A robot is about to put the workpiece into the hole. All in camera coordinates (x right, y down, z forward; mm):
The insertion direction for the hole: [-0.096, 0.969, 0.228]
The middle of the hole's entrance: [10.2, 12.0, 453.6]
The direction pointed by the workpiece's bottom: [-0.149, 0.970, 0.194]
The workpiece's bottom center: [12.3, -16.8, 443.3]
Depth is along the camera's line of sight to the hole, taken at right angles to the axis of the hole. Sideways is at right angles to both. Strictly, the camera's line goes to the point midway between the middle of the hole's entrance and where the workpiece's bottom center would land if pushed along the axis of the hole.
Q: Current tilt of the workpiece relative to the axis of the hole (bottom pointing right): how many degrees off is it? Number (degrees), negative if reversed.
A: -3
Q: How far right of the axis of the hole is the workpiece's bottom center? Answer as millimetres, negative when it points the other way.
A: -1
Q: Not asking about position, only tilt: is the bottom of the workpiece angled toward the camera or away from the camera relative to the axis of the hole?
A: toward
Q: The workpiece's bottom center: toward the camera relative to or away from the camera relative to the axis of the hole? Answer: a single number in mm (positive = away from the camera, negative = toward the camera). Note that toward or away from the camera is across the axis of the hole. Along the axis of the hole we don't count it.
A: -3
